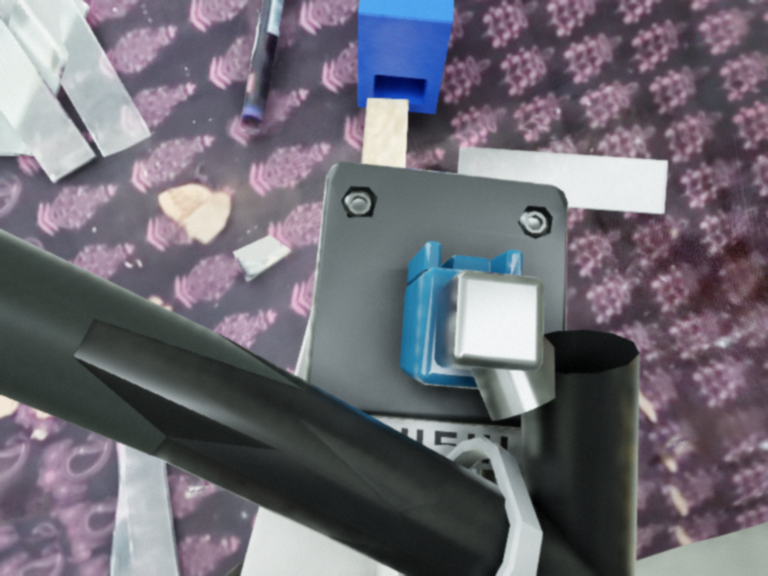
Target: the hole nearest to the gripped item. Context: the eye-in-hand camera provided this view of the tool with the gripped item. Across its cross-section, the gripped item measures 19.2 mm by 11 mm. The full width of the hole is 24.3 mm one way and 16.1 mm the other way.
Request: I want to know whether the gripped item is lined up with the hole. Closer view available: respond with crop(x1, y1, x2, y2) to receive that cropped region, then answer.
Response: crop(350, 60, 470, 180)
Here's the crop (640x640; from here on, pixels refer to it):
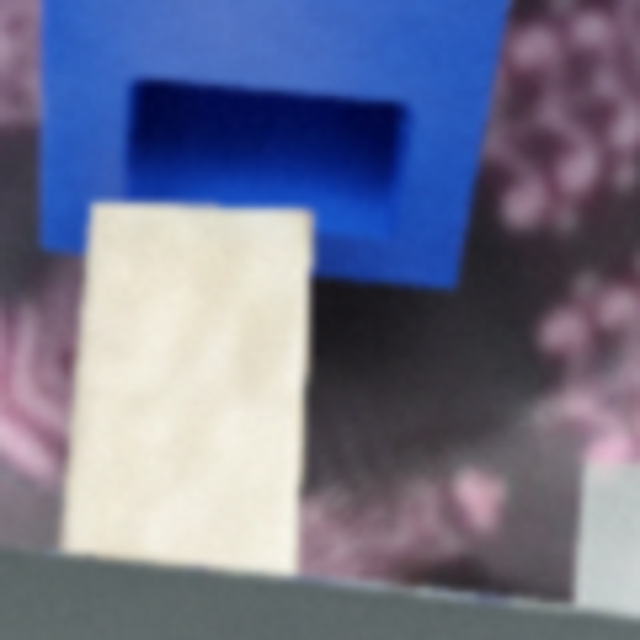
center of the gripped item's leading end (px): [202, 247]
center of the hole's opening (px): [265, 160]
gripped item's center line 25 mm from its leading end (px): [186, 473]
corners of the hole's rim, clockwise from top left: [127, 76], [416, 104], [394, 239], [122, 213]
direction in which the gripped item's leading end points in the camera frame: [0.06, -0.91, 0.42]
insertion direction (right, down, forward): [0.08, -0.91, 0.40]
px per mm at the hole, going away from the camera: 8.5
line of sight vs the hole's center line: 47°
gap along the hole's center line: 2.9 mm
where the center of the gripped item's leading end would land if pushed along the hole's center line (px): [204, 221]
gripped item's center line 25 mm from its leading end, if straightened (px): [180, 477]
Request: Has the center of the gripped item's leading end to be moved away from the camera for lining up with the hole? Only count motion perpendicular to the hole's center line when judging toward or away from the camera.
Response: no
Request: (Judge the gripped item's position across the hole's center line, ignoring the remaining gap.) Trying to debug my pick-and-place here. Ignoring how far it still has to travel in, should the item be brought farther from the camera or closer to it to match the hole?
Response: Closer
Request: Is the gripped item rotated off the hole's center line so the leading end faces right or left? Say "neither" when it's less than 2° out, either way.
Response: neither
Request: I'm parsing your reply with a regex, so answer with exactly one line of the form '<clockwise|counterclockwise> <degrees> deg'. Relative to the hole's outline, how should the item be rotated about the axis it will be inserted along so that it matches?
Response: clockwise 3 deg
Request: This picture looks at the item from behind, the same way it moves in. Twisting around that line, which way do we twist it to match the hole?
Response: Clockwise.
